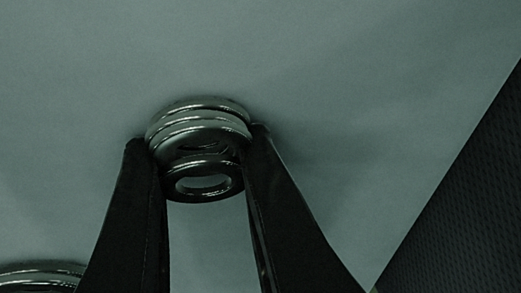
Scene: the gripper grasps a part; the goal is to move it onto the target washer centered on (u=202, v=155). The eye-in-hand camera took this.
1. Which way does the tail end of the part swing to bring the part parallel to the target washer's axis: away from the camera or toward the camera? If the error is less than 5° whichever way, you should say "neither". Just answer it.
neither
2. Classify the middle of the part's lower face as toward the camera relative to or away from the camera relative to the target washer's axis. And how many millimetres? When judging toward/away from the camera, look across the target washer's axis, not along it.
Away, 8.1 mm
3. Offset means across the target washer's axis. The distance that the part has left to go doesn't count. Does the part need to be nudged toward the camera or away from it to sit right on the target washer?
Toward it
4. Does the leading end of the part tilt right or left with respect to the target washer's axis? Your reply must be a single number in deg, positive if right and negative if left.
-0.1
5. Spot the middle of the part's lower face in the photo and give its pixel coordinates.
(202, 175)
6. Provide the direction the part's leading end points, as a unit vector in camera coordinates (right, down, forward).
[-0.11, -0.84, 0.53]
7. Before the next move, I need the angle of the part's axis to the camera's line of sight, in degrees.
65.6°
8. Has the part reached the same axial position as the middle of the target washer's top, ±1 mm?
Yes
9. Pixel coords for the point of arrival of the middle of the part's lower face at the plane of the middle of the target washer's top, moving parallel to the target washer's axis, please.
(202, 174)
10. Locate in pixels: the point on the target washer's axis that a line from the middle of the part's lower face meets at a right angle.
(202, 156)
